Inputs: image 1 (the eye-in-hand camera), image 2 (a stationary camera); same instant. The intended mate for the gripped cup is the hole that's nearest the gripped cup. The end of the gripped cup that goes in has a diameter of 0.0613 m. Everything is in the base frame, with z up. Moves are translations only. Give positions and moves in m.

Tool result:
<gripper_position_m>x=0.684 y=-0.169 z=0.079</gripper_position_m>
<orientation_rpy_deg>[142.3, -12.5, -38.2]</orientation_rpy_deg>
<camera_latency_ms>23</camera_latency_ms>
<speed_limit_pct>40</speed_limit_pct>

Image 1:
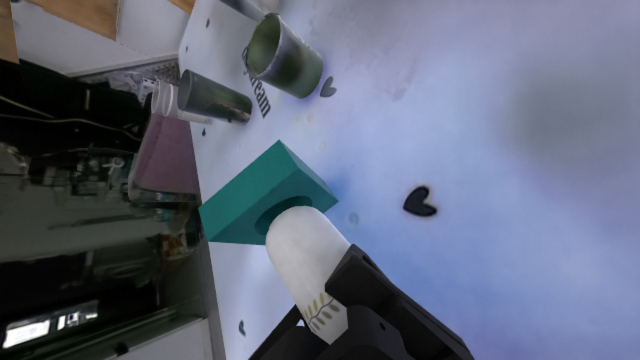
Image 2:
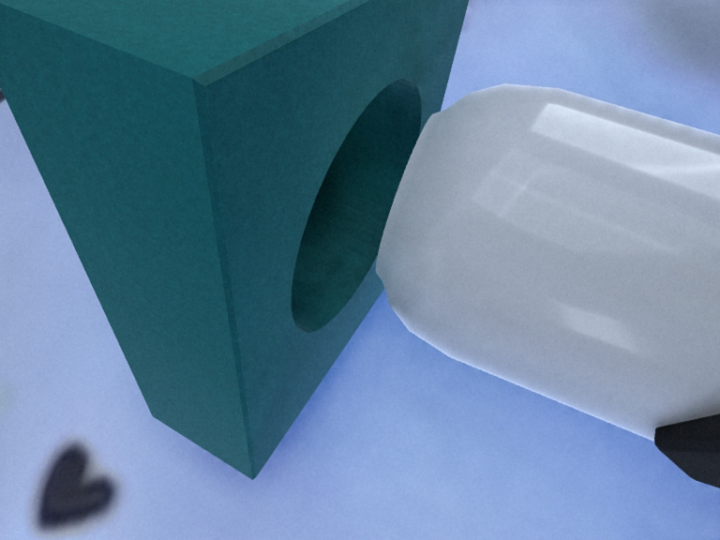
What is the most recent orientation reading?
[142.3, -12.5, -38.2]

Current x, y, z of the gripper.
x=0.684 y=-0.169 z=0.079
